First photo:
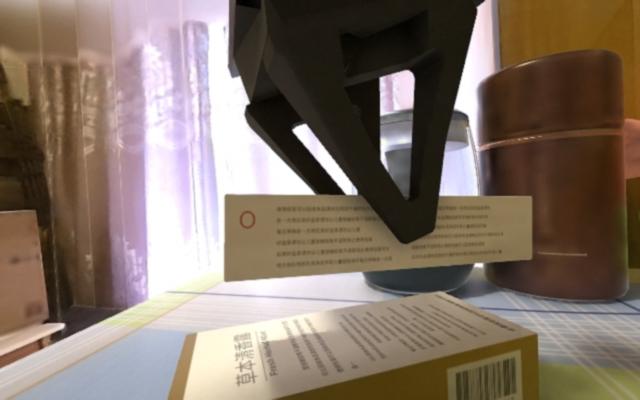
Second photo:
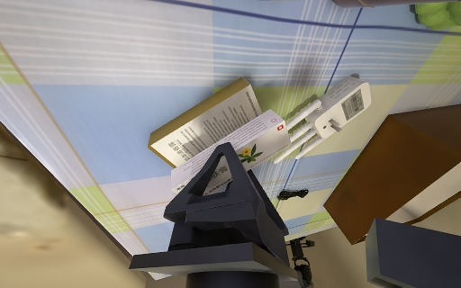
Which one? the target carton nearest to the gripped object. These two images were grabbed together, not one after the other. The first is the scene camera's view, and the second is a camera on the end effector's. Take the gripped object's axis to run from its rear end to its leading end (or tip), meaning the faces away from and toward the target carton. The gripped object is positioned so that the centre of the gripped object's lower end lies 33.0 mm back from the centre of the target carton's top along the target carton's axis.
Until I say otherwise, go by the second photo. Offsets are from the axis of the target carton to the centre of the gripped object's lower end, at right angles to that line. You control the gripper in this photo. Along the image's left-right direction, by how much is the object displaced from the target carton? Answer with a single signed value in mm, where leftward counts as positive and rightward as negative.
-13 mm

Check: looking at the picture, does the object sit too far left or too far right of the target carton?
Too far right

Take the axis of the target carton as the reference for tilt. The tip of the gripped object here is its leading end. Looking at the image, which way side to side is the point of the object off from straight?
Left

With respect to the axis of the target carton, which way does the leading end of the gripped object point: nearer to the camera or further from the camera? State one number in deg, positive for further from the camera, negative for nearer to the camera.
1

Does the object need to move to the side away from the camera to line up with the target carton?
No

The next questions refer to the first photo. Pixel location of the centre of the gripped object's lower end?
[380, 259]

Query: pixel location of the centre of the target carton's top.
[352, 333]

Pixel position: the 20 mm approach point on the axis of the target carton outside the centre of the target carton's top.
[350, 288]

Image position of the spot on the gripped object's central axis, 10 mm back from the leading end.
[380, 236]

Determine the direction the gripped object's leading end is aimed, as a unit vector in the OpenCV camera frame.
[0.00, 1.00, 0.00]

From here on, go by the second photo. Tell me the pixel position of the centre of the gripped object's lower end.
[226, 150]

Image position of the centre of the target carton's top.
[210, 134]

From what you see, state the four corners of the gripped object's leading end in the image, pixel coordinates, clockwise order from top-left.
[170, 170], [270, 108], [278, 131], [190, 186]

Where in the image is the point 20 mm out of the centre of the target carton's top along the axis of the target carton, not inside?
[213, 143]

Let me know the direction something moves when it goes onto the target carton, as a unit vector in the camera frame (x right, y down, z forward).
[-0.26, -0.60, 0.76]

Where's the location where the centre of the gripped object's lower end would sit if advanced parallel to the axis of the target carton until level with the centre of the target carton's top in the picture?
[220, 134]

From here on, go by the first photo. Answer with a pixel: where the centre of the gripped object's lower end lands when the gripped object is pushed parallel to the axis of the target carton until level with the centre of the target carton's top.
[384, 337]

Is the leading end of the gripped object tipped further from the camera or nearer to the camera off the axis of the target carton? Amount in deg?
nearer, 2°

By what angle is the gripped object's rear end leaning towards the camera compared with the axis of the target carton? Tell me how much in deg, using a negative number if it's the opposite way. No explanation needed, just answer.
-2
